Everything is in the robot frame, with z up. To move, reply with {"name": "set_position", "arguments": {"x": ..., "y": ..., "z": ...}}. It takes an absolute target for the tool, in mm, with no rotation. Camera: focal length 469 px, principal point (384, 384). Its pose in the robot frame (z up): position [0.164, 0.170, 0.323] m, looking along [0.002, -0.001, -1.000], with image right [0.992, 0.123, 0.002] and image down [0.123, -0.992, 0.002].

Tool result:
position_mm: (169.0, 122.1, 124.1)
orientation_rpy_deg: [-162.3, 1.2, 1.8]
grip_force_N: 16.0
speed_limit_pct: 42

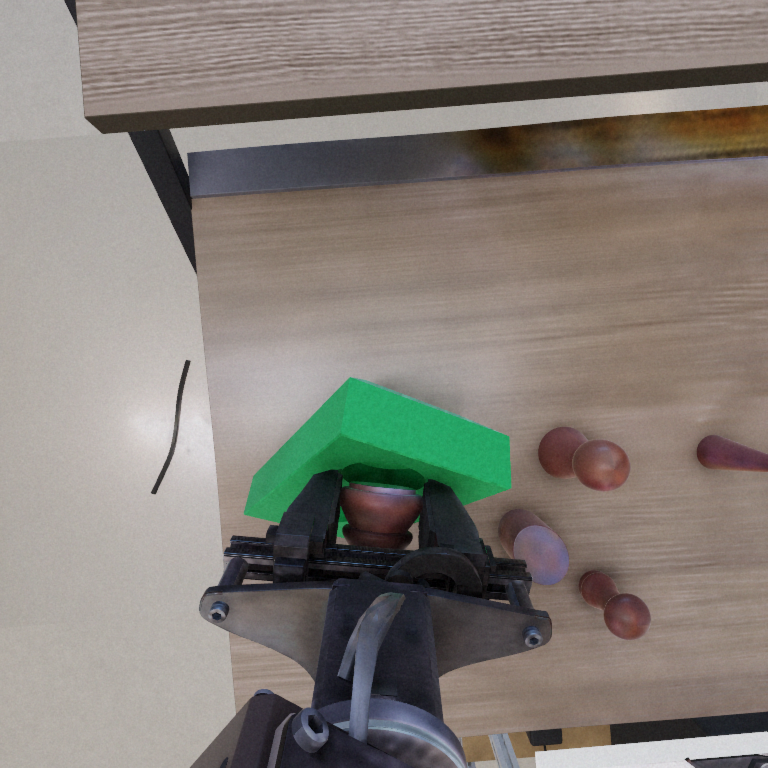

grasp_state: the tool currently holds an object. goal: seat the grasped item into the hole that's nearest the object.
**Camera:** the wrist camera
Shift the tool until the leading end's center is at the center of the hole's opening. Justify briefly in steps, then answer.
Now at (169.0, 122.1, 124.1)
Move by (0.1, 0.7, -10.1)
x: 169.0 + 0.1 = 169.1
y: 122.1 + 0.7 = 122.8
z: 124.1 - 10.1 = 114.0
Final answer: {"name": "set_position", "arguments": {"x": 169.1, "y": 122.8, "z": 114.0}}
